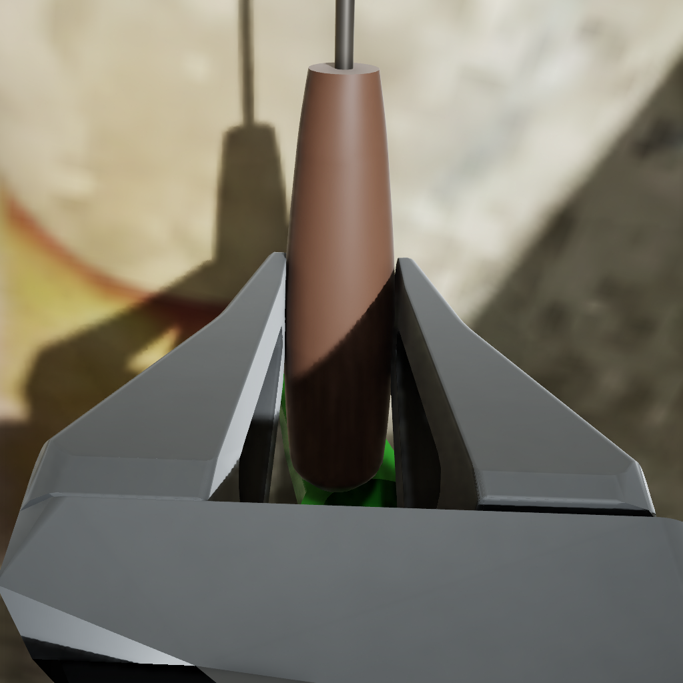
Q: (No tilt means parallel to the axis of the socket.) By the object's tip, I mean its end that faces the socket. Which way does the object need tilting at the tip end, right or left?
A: Right
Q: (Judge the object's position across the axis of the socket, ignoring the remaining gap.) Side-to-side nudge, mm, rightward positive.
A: 6.7 mm
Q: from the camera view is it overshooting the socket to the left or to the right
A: to the left
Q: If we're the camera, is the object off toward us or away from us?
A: away from us
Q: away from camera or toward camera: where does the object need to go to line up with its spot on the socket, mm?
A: toward camera, 4.6 mm
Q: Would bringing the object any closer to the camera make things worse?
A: No
